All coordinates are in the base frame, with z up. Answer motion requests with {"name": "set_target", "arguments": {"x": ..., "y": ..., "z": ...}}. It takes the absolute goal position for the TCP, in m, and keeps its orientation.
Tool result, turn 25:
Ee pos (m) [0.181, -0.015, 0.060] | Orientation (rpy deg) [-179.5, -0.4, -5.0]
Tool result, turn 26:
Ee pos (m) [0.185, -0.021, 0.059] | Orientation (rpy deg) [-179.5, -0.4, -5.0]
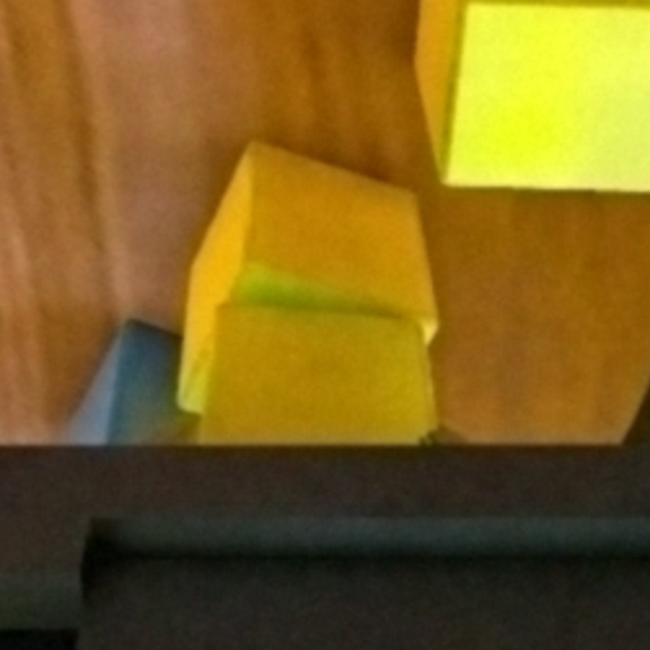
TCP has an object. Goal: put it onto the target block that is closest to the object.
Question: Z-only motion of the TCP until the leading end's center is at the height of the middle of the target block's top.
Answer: {"name": "set_target", "arguments": {"x": 0.185, "y": -0.021, "z": 0.058}}

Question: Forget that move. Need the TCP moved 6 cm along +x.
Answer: {"name": "set_target", "arguments": {"x": 0.245, "y": -0.021, "z": 0.059}}

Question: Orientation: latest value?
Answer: [-179.5, -0.4, -5.0]
